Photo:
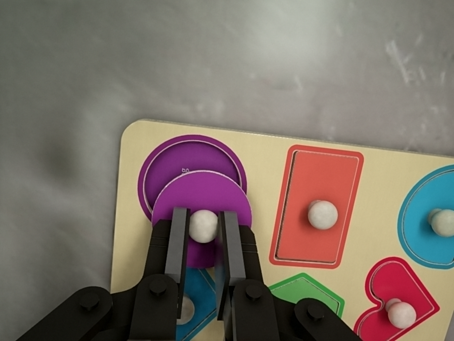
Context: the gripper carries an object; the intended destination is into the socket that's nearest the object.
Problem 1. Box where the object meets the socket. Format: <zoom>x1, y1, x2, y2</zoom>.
<zoom>100, 100, 300, 300</zoom>
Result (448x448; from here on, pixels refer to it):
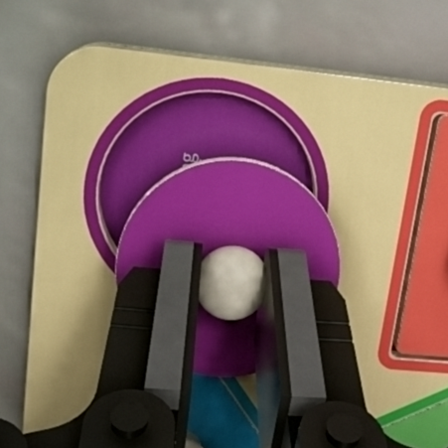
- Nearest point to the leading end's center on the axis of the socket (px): [209, 214]
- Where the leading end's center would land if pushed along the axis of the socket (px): [226, 247]
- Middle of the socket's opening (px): [208, 198]
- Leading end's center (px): [228, 266]
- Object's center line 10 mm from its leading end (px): [231, 281]
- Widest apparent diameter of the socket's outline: 218 px
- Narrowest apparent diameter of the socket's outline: 205 px
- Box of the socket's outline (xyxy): [98, 91, 313, 297]
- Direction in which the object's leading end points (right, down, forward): [-0.12, -0.15, 0.98]

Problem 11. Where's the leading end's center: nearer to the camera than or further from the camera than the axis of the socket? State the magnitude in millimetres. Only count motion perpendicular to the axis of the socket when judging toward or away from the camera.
10.7 mm further

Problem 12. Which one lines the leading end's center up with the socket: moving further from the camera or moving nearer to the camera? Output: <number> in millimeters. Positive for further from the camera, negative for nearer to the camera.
-10.7
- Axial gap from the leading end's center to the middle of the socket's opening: 10.1 mm

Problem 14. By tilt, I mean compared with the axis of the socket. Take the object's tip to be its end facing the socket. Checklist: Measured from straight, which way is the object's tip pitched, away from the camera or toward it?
The tip is pitched 6° away from the camera.

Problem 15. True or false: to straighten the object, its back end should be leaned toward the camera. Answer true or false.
false
